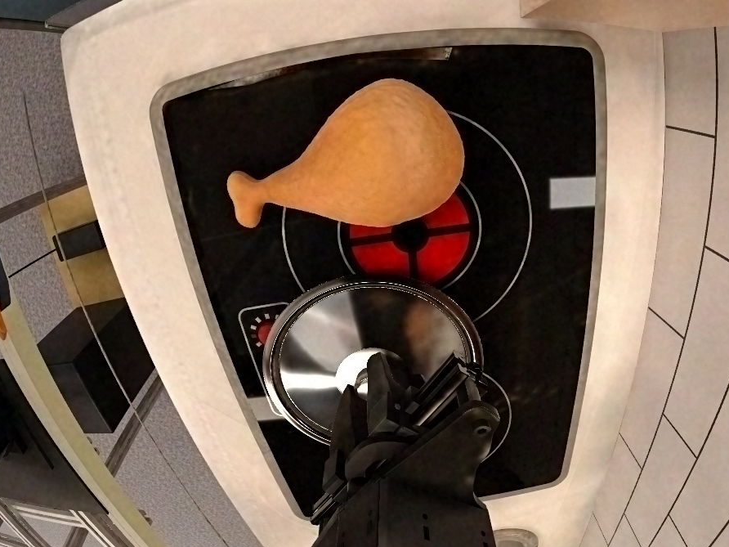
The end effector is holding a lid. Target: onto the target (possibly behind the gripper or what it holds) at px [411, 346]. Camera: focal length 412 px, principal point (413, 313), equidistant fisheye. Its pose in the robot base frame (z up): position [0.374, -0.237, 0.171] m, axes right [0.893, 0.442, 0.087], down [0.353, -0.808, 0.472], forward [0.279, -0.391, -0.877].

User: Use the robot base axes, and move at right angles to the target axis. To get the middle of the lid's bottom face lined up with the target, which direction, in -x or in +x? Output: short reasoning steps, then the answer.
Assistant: Move right ≈ 18.9 mm, along [0.88, 0.48, 0.00]
Move away from the camera ≈ -1.4 mm, along [0.48, -0.88, 0.00]
x: 18.9 × 0.88 + -1.4 × 0.48 = 16.0 mm
=> +x

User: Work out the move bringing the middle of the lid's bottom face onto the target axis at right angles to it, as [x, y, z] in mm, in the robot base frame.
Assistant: [15.9, 10.3, 0.0]

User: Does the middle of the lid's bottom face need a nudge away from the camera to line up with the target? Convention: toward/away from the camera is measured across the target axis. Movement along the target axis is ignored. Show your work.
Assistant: Leading end at (373, 372), target at (411, 346)
Gap along the axis ≈ 16.6 mm
Pushed straight on, it lands at (373, 352)
Its miss has a component of 2.4 px away from the camera
Scale that way ≈ 1.73 px/mm
Offset = 2.4 / 1.73 = 1.4 mm
=> No

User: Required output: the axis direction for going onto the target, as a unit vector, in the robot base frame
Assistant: [0.00, 0.00, -1.00]

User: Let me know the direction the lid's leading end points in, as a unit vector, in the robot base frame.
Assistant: [-0.02, 0.00, -1.00]
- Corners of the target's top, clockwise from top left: (158, 103), (593, 47), (560, 481), (303, 517)
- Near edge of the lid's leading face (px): (363, 284)
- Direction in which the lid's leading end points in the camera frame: [-0.10, -0.48, 0.87]
